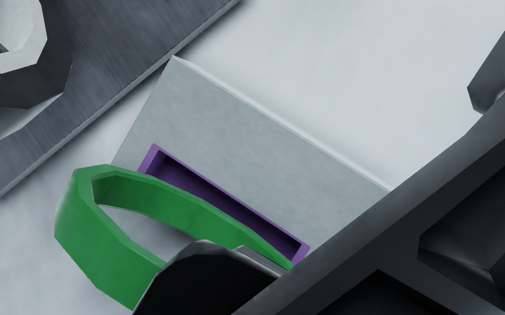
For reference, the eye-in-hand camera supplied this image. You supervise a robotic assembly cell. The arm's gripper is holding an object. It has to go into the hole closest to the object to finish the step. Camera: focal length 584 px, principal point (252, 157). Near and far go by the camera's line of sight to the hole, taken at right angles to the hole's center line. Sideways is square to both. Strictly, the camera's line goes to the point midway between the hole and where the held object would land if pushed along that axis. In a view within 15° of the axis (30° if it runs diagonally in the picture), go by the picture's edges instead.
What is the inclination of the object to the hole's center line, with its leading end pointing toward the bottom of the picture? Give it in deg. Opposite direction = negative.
-4
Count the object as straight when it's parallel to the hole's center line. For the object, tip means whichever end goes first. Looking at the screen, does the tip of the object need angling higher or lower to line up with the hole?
Lower
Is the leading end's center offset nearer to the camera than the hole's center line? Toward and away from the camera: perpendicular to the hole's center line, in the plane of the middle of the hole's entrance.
yes
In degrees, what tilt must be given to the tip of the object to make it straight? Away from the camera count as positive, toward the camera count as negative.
-3°
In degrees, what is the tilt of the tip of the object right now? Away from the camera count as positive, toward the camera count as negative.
+3°
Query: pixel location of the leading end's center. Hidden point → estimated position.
(218, 228)
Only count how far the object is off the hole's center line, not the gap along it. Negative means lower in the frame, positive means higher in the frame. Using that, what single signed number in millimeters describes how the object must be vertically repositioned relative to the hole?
+4.2 mm
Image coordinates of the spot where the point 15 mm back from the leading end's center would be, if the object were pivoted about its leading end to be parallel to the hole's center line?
(204, 235)
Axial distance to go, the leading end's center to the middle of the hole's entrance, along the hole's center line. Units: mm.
5.2 mm
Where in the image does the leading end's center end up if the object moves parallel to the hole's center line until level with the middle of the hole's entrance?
(222, 226)
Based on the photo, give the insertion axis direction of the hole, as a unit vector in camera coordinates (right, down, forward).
[0.23, -0.02, 0.97]
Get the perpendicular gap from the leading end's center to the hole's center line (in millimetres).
4.3 mm
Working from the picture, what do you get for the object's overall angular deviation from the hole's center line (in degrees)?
5°
